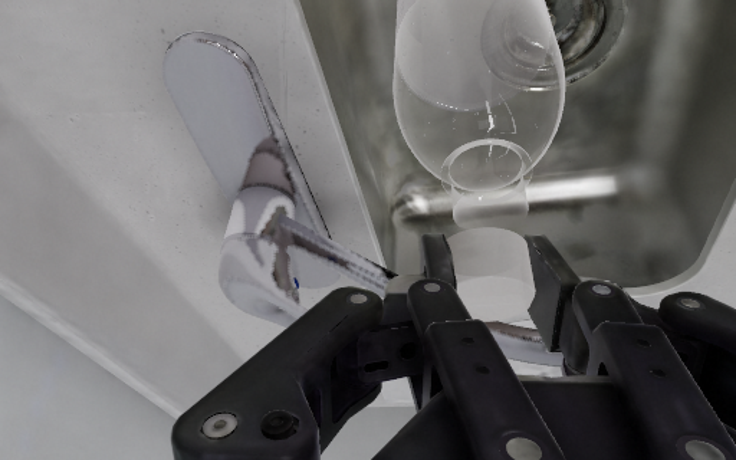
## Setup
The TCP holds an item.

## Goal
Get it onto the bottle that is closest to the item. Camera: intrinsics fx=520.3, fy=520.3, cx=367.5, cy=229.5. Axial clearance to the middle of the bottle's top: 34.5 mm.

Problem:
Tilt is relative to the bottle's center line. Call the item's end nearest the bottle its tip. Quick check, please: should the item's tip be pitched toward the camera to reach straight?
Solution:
No
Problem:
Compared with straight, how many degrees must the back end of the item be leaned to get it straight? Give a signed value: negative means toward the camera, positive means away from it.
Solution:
-4°
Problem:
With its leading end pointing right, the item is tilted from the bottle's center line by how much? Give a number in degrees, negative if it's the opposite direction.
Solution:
-1
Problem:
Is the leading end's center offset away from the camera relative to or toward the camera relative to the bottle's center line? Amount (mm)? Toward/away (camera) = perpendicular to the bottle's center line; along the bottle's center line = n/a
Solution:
0 mm
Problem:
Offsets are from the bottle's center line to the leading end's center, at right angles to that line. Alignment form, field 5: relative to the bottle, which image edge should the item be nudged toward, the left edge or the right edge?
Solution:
Right edge
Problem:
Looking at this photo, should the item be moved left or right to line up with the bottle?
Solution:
It should be moved right.
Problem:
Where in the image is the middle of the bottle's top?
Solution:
(486, 176)
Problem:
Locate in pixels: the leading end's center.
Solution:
(481, 253)
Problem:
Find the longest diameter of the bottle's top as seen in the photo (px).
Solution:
93 px
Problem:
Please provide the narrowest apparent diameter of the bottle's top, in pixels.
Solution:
63 px
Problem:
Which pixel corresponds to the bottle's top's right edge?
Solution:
(533, 171)
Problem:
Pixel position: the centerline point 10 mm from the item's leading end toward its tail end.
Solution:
(484, 280)
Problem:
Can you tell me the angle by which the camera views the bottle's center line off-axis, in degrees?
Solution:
46°
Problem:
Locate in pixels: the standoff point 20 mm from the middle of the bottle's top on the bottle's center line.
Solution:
(490, 218)
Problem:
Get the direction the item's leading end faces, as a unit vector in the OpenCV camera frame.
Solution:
[0.03, -0.81, 0.58]
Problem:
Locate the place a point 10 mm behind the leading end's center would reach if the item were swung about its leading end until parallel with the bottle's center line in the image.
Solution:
(484, 279)
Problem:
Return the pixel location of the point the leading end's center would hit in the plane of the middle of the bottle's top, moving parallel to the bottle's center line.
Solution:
(474, 178)
